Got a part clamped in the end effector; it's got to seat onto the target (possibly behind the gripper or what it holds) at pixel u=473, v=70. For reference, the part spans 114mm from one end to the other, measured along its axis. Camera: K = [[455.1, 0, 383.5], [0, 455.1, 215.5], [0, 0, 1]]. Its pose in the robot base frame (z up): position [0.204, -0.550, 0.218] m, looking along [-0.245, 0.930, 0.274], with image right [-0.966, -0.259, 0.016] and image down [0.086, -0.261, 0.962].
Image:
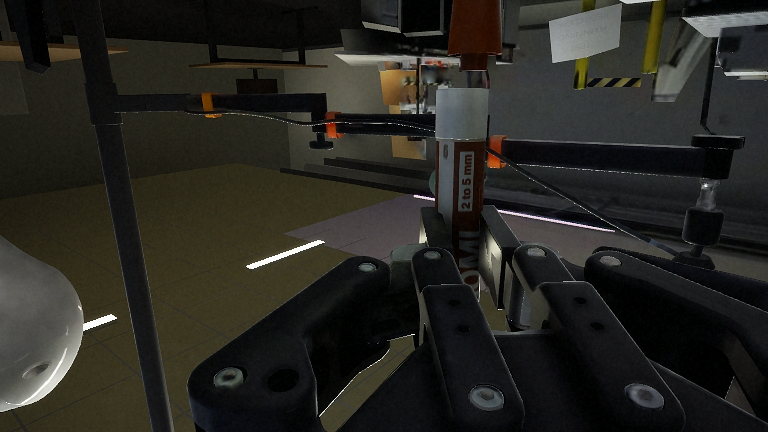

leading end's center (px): (462, 89)
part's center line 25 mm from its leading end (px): (460, 161)
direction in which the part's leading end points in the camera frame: [-0.01, -0.97, -0.23]
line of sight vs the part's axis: 88 deg
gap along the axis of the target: 0.0062 m
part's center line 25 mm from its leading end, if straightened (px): (460, 161)
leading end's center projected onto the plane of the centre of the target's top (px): (462, 70)

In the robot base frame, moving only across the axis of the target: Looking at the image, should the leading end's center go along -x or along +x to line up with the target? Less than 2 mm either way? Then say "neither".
-x

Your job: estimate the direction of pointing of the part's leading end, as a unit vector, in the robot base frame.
[-0.02, 0.05, -1.00]

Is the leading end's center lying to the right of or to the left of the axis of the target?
left

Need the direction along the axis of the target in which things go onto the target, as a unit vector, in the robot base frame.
[0.00, 0.00, -1.00]

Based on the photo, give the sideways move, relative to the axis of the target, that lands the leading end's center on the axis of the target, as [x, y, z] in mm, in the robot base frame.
[-5.5, 2.8, 0.0]

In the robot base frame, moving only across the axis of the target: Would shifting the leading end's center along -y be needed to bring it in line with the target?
no

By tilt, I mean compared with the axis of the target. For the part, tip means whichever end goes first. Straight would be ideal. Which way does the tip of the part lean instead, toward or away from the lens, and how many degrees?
Away from the lens, 3°

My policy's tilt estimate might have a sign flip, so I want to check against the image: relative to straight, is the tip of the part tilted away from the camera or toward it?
The tip is tilted away from the camera.
